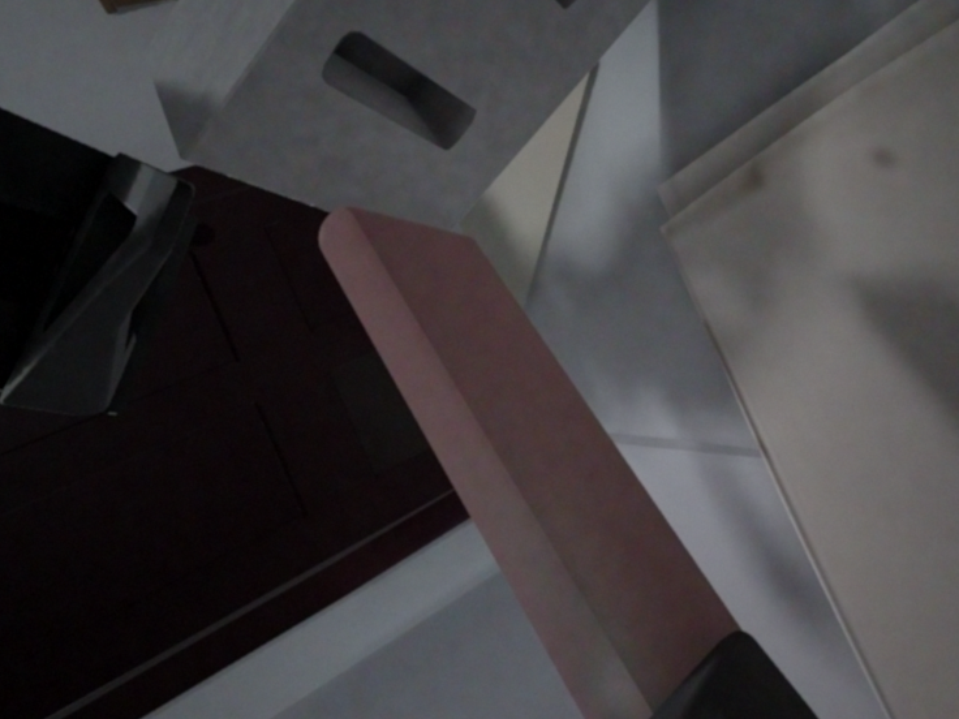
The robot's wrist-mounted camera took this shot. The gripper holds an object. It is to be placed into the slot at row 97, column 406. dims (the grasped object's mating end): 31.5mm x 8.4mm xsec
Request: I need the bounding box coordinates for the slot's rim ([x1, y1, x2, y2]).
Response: [321, 31, 474, 149]
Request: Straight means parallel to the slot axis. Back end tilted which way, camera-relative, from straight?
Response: Away from the camera.
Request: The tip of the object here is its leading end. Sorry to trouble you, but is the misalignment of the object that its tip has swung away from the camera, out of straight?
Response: No
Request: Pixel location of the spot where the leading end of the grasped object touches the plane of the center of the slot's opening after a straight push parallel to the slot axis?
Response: (324, 113)
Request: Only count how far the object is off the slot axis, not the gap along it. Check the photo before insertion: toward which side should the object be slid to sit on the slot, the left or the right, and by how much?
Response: The right, 14.4 mm
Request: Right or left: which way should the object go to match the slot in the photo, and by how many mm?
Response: Right, 14.4 mm
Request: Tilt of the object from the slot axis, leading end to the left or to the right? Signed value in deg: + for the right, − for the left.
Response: 0
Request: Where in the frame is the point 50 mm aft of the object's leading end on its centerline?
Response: (577, 512)
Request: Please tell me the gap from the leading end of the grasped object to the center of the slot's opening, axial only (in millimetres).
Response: 33.9 mm
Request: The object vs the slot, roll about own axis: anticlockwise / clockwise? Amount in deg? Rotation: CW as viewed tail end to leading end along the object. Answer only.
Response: Clockwise, 1 degree
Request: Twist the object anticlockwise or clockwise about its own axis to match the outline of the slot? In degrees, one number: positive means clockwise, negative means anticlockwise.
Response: -1
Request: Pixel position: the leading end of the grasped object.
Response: (395, 229)
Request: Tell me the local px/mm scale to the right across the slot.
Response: 5.1
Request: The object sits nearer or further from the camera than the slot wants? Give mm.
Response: Nearer, 6.0 mm.
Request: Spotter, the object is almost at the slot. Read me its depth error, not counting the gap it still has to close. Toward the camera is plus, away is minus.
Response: +6.0 mm
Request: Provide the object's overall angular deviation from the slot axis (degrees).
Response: 12 degrees
